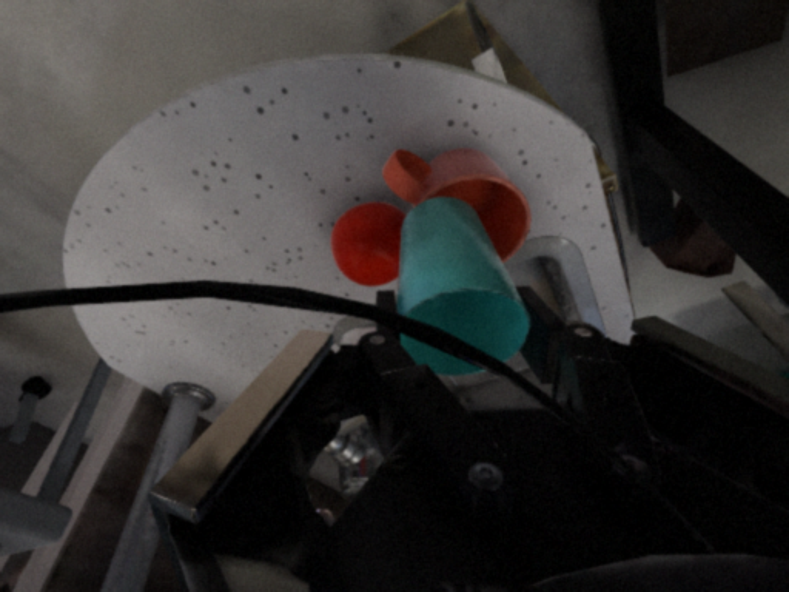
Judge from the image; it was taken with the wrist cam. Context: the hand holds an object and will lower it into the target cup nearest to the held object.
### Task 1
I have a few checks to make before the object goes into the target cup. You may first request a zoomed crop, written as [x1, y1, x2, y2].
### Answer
[280, 110, 560, 390]
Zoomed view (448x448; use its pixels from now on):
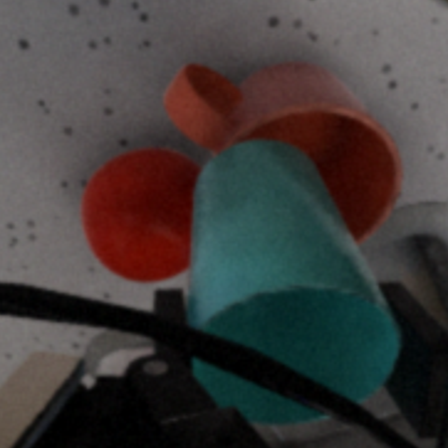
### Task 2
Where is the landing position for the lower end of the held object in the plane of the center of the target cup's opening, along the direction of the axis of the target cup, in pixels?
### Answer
(255, 186)
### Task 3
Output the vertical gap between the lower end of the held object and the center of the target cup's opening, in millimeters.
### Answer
3.0 mm
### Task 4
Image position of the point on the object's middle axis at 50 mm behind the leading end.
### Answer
(281, 314)
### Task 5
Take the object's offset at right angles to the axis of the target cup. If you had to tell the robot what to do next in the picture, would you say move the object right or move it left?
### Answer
I'd say move it right.
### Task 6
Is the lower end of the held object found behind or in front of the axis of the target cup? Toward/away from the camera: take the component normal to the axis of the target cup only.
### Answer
in front
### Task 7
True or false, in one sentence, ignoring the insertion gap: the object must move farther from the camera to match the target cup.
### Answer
True, it must move farther from the camera.
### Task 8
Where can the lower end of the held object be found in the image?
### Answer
(256, 192)
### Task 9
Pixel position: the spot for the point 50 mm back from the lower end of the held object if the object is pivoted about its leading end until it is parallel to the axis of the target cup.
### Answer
(276, 315)
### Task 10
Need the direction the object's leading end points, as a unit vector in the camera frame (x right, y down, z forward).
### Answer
[-0.04, -0.70, 0.71]
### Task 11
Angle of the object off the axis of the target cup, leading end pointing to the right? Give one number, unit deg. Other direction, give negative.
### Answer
-1
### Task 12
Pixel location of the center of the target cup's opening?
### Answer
(303, 193)
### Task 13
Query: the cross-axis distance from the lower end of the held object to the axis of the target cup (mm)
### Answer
14.8 mm
